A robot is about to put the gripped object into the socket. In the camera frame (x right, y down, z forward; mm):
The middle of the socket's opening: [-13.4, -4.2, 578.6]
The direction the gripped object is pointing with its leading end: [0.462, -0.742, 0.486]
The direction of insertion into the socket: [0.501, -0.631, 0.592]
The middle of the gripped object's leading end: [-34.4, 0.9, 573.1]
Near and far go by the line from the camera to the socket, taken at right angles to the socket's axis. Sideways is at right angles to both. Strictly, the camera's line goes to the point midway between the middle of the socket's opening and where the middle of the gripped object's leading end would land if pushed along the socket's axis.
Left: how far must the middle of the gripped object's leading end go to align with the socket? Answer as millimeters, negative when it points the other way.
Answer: -13
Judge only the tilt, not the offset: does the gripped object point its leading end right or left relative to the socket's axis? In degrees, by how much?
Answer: left, 6 deg
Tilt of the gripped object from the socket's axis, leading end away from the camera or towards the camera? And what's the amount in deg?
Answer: towards, 7 deg
